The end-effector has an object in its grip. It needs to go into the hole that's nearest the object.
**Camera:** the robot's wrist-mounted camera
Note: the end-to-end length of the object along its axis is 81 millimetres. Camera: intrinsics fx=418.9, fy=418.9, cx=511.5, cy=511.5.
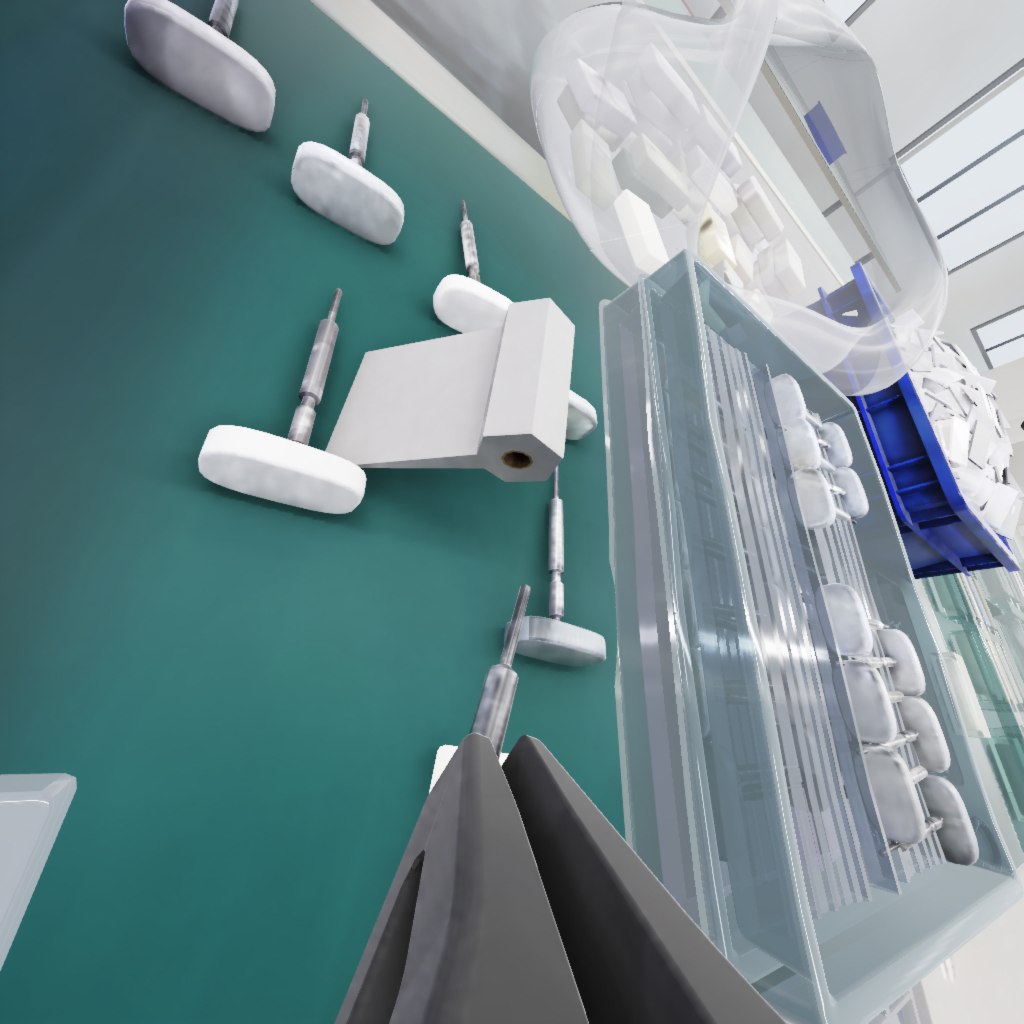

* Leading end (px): [526, 586]
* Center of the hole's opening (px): [517, 460]
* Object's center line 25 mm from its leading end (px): [494, 706]
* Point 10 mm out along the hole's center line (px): [512, 493]
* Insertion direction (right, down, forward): [0.13, -0.88, 0.46]
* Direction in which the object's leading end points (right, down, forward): [0.24, -0.72, 0.65]
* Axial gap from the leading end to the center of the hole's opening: 33.1 mm
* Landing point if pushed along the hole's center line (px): [540, 458]
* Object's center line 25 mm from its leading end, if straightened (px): [511, 715]
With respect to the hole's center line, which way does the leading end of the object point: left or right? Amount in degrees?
Right, 7°
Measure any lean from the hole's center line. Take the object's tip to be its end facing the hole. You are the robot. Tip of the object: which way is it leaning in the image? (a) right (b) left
a
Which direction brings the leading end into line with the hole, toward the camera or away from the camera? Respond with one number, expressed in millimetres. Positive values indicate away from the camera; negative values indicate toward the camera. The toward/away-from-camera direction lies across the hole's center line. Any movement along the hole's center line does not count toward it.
2.1
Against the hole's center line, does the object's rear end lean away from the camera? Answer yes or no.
No
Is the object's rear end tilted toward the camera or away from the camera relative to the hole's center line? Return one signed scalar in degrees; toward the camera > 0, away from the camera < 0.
13
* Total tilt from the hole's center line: 15°
